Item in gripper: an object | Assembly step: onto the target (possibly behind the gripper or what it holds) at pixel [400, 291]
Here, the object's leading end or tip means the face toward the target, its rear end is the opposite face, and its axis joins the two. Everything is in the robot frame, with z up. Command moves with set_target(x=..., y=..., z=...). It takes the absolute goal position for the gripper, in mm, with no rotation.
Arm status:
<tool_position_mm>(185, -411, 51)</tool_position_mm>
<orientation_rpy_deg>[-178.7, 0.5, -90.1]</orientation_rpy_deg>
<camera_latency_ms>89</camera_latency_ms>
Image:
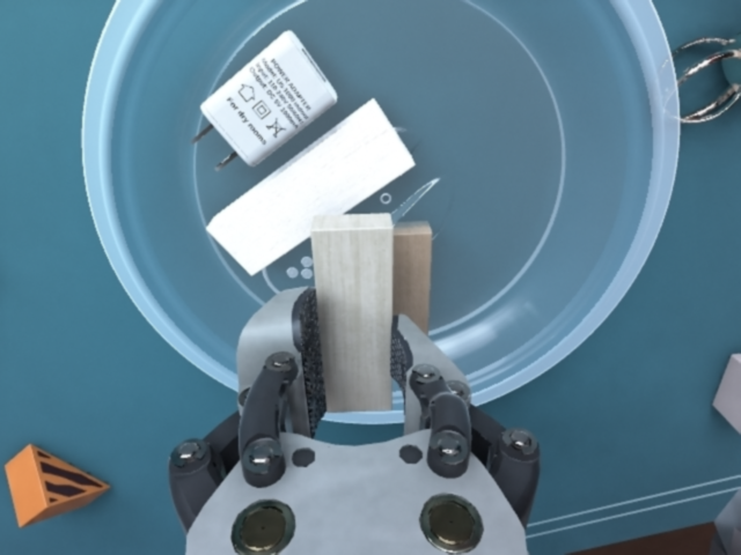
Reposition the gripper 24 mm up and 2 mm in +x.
set_target(x=187, y=-411, z=75)
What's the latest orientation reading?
[-178.7, 0.5, -90.1]
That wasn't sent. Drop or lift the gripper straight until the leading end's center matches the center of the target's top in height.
set_target(x=185, y=-411, z=30)
